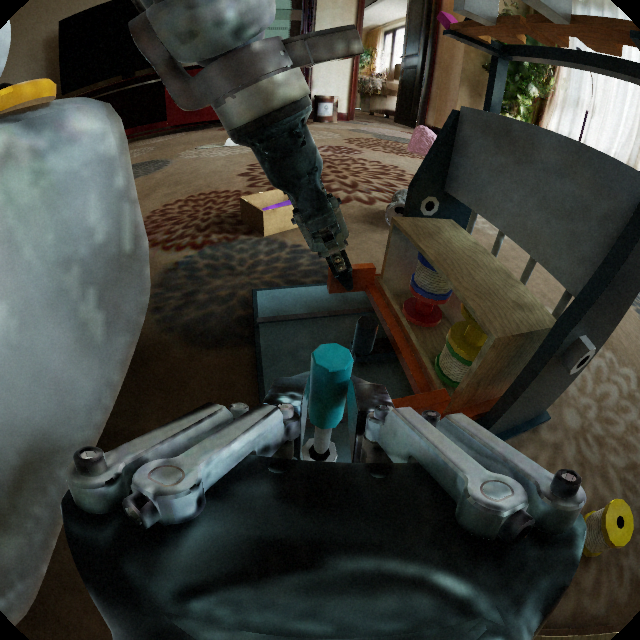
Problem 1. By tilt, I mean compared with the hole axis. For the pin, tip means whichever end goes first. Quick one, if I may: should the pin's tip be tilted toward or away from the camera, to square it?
Away

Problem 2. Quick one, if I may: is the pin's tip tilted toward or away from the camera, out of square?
Toward

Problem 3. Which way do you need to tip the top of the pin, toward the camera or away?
toward
